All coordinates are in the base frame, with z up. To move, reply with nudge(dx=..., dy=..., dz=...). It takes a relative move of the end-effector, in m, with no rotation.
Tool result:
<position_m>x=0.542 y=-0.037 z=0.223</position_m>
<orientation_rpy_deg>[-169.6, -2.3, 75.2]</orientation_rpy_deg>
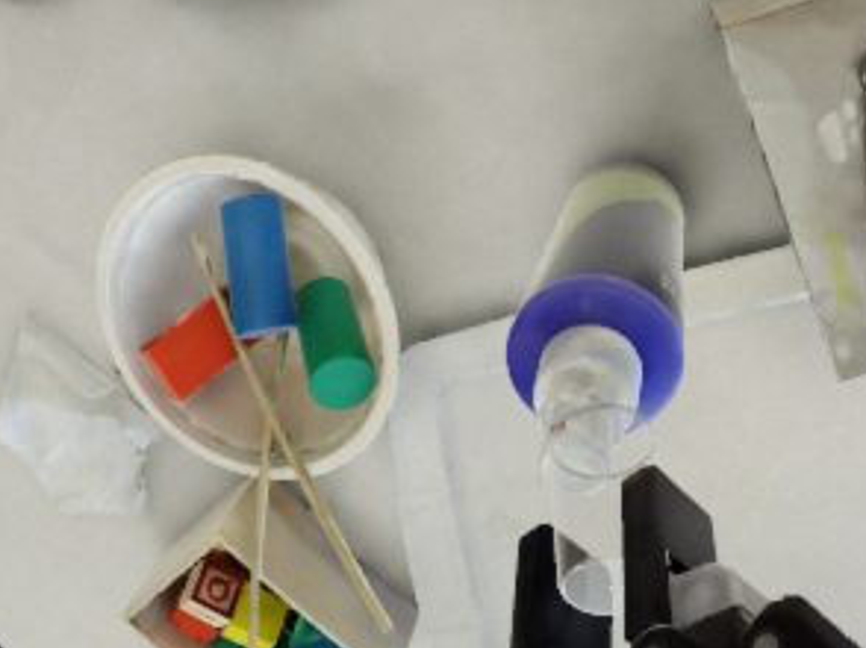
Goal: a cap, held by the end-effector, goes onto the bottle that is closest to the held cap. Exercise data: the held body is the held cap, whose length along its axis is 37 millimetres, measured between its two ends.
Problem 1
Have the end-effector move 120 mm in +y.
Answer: nudge(dx=0.000, dy=0.120, dz=0.000)
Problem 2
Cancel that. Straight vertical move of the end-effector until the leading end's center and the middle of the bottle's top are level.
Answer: nudge(dx=0.000, dy=0.000, dz=-0.004)
